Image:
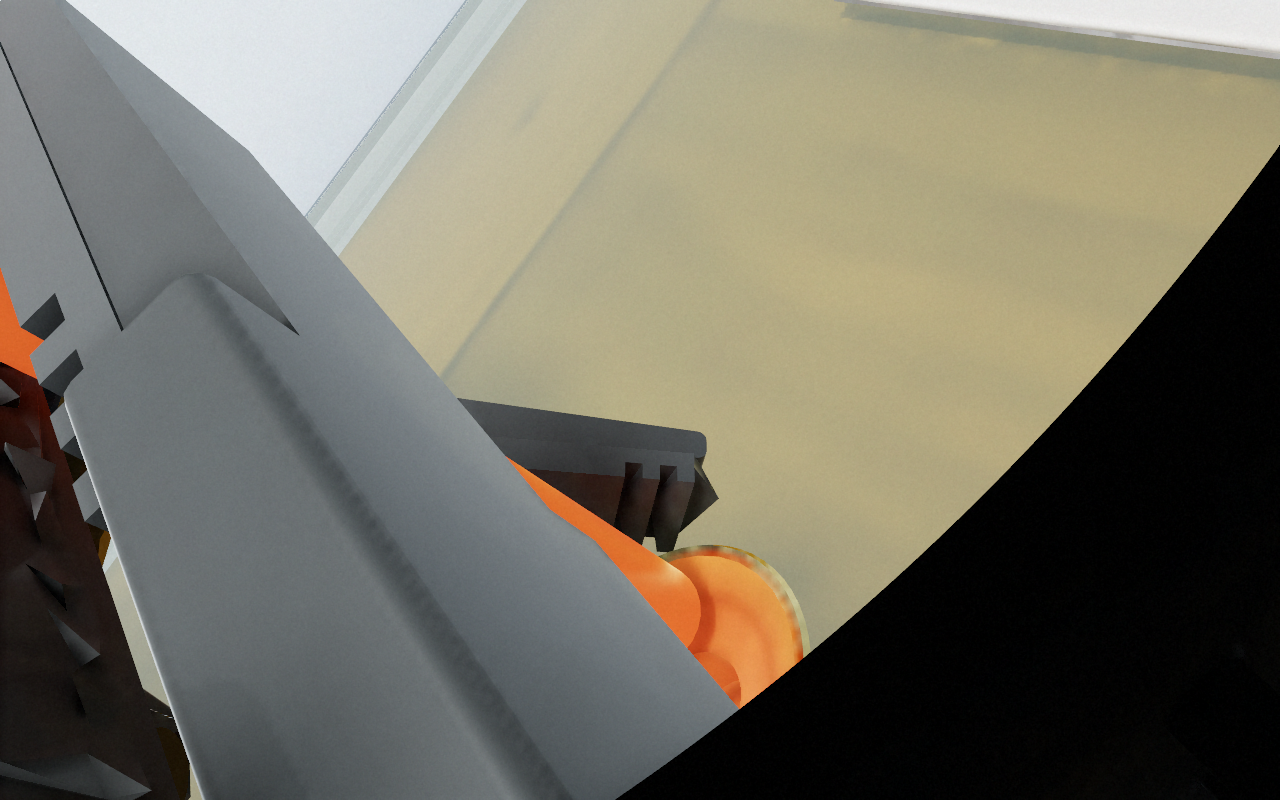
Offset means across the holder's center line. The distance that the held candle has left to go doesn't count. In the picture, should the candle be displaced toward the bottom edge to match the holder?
Yes

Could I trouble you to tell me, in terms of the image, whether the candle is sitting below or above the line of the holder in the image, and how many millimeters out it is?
Above, 6 mm

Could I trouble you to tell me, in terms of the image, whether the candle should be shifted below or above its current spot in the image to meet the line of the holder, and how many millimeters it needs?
Below, 6 mm

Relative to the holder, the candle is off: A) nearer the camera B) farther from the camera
B

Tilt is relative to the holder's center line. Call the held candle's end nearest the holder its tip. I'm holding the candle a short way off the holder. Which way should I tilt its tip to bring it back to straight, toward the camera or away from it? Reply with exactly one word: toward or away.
toward

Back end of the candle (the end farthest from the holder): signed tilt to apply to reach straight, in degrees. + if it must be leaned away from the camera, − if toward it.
16.1°

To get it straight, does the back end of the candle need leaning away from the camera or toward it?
Away from the camera
